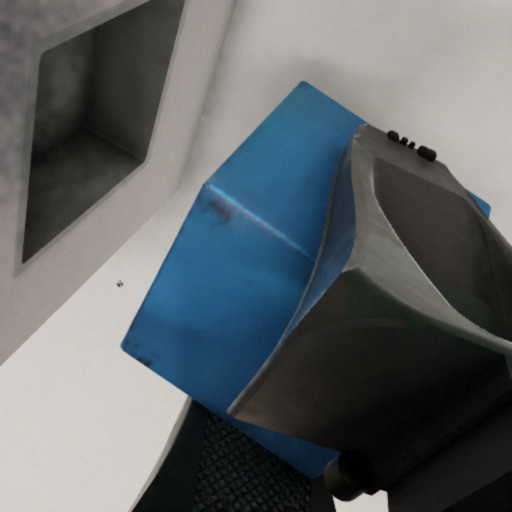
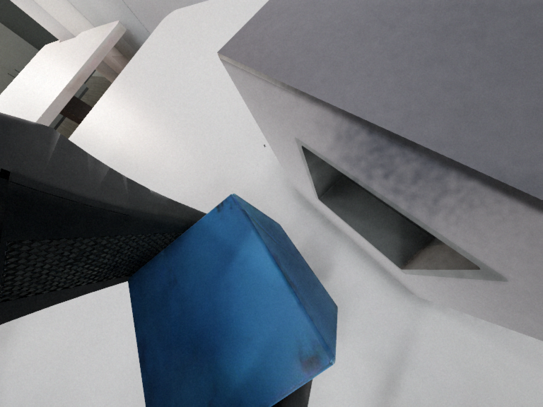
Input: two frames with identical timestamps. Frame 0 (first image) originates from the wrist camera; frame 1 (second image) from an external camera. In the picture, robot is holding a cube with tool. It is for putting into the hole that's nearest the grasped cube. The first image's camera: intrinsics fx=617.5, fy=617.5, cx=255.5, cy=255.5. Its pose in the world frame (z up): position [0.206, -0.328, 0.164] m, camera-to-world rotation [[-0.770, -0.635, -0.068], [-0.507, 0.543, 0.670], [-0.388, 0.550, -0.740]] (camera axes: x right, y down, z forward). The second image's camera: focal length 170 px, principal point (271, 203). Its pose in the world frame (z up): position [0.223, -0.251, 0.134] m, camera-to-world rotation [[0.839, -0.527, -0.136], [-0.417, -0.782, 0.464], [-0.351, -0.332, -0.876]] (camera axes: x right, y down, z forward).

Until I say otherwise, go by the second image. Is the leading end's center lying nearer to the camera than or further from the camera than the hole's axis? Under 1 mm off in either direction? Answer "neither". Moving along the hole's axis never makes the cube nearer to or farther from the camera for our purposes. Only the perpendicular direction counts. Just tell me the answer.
nearer
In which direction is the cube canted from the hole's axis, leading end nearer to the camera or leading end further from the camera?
nearer
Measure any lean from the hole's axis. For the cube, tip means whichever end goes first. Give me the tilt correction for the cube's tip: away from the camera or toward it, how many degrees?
Away from the camera, 2°
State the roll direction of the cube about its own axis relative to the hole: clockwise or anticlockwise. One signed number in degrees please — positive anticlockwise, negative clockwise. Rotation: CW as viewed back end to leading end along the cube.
-1
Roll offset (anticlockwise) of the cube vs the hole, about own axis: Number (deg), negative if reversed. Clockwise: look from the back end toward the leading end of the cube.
-1
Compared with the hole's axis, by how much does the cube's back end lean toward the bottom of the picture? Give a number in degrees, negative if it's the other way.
-6
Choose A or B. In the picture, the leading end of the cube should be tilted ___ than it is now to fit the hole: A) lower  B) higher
B
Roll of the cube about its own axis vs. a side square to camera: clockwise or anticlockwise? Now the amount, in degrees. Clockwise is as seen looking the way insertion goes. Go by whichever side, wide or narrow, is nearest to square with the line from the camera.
anticlockwise, 9°
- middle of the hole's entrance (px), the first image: (106, 121)
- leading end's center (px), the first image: (211, 210)
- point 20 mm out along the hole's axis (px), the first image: (185, 165)
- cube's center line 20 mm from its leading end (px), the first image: (289, 263)
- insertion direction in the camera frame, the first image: [-0.87, -0.49, 0.09]
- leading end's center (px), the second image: (294, 258)
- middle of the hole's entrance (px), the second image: (358, 216)
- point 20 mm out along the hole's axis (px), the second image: (321, 251)
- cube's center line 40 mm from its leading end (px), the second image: (217, 315)
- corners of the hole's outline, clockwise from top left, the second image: (300, 144), (484, 270), (401, 269), (318, 199)
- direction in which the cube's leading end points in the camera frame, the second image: [0.78, -0.62, -0.09]
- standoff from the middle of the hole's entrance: 29.7 mm
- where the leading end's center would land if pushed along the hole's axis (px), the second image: (349, 205)
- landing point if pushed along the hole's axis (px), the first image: (94, 145)
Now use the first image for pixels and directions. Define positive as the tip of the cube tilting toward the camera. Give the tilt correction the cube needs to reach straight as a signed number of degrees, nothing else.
-5
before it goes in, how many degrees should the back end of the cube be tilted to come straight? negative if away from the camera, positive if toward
+5°
